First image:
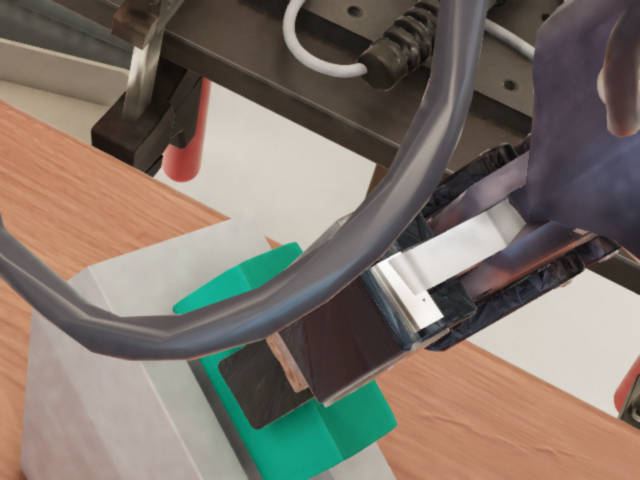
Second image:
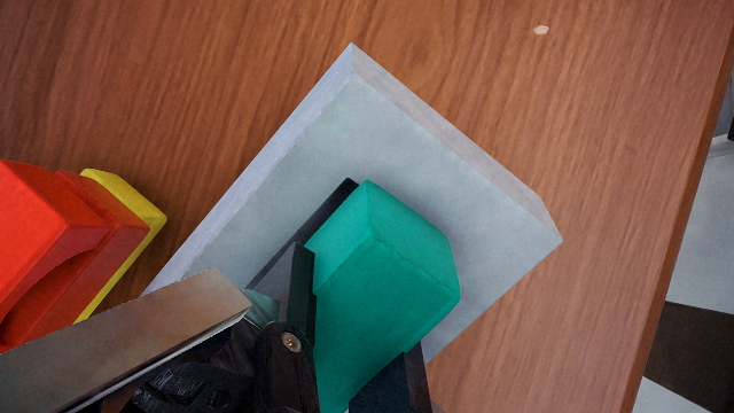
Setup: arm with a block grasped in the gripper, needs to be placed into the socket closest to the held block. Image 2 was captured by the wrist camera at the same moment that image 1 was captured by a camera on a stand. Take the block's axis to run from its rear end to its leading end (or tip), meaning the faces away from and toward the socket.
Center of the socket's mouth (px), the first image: [252, 405]
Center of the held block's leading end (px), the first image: [250, 385]
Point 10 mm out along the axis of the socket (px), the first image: [276, 391]
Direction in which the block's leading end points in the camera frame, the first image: [-0.67, 0.43, 0.60]
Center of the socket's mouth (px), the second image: [319, 287]
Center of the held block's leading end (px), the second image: [337, 280]
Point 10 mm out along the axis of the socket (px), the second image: [318, 308]
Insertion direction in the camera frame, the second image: [-0.03, -0.48, 0.88]
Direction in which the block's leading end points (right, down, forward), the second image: [-0.02, -0.47, 0.88]
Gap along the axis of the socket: 1 mm
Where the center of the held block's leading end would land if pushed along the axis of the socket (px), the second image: [337, 278]
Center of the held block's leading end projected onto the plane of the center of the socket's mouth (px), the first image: [248, 386]
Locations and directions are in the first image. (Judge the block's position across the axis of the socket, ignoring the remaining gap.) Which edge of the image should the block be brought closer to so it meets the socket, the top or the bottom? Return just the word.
bottom
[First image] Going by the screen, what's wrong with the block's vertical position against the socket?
It's high
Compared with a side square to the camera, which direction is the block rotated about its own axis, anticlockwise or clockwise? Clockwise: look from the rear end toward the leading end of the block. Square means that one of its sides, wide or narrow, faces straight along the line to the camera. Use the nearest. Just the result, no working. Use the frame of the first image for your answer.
Clockwise
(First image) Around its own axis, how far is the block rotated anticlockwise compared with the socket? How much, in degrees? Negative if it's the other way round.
1
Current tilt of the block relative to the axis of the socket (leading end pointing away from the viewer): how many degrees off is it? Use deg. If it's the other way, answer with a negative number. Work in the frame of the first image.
1
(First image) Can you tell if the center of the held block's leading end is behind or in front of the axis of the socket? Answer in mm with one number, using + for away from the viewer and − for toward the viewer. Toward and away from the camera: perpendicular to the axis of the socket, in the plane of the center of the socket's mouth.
2
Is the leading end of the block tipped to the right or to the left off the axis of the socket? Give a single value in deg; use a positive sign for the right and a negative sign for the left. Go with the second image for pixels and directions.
1
